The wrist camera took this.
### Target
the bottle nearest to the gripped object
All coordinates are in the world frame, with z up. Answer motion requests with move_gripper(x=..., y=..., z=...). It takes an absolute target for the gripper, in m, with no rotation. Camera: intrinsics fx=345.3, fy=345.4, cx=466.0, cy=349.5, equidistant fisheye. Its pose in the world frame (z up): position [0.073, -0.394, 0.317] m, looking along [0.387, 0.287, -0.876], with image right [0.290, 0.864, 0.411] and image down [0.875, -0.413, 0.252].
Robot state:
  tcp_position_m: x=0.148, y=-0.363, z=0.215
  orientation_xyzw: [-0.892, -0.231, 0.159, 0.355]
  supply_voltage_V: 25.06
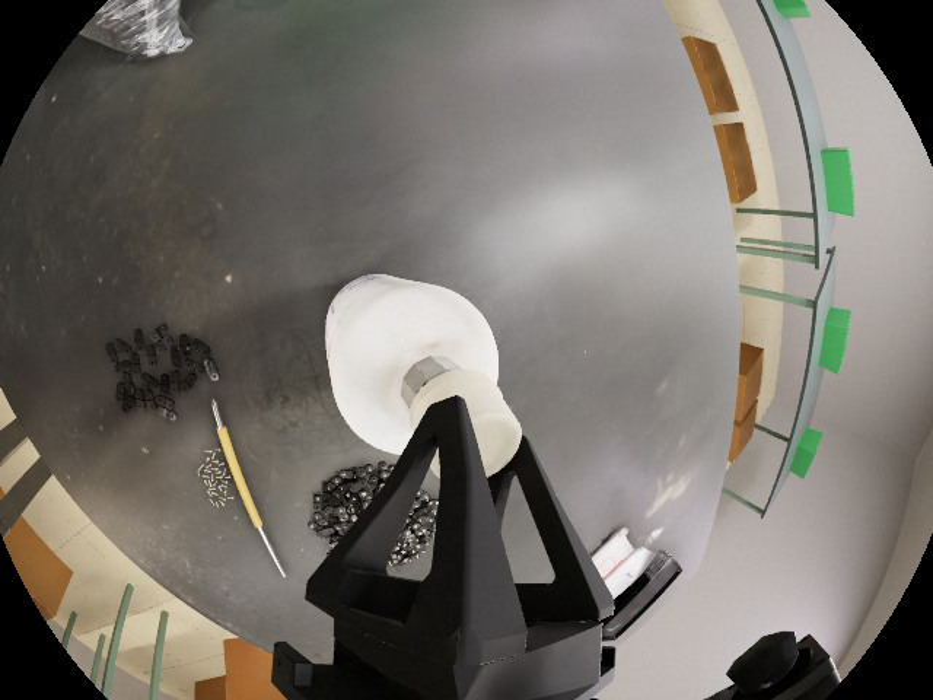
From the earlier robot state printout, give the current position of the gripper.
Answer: x=0.148, y=-0.363, z=0.215
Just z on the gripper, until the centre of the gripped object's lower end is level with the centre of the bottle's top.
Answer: move_gripper(x=0.148, y=-0.363, z=0.209)
